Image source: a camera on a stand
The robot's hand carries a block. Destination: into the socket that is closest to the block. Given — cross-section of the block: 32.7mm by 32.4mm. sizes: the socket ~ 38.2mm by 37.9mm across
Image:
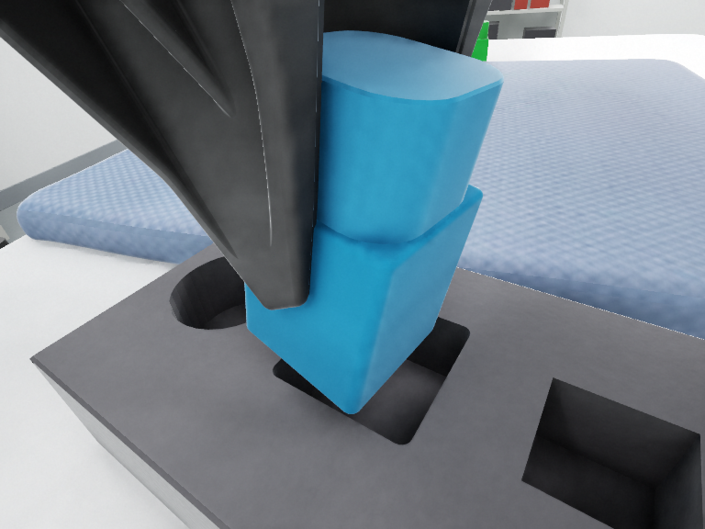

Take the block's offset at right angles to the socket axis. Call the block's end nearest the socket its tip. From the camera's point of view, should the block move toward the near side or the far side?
Toward the far side.
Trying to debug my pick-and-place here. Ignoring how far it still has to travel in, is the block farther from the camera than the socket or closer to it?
Closer
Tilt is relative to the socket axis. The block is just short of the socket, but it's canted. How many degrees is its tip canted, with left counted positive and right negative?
+11°
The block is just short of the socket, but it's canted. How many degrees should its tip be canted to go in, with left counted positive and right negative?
-11°
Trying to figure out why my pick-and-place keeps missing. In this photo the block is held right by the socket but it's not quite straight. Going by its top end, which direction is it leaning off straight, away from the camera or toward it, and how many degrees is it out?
Toward the camera, 6°
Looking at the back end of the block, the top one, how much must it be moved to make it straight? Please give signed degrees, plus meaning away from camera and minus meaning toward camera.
+6°
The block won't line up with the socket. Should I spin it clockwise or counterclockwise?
Spin it 6° counterclockwise.
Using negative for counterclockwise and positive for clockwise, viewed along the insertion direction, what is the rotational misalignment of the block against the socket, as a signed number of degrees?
+6°
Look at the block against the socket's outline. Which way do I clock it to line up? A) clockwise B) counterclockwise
B
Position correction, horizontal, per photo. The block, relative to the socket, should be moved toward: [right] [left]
Right
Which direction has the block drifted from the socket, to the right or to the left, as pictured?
It has drifted to the left.
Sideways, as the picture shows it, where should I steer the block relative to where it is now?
Further right
